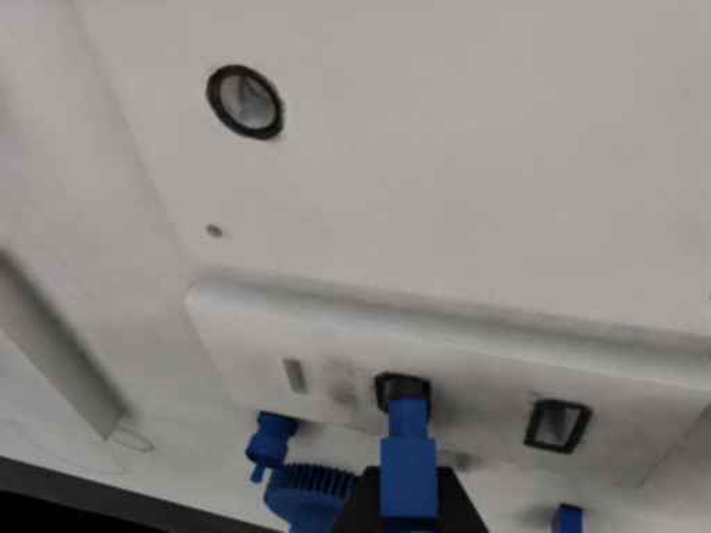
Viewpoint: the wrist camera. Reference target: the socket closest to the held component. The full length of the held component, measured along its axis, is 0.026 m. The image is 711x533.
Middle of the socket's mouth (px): (403, 398)
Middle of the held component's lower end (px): (407, 405)
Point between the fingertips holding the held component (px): (414, 473)
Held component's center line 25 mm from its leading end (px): (409, 517)
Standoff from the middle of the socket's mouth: 3.1 mm
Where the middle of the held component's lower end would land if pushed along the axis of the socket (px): (410, 394)
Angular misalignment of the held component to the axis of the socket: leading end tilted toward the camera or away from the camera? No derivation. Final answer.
Toward
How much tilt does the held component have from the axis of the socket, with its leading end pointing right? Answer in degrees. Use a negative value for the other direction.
-12.9
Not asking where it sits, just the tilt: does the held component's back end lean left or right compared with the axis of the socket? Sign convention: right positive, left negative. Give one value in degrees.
12.9
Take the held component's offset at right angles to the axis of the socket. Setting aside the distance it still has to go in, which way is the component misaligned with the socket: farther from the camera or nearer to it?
Nearer
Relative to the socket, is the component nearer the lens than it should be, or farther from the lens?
Nearer
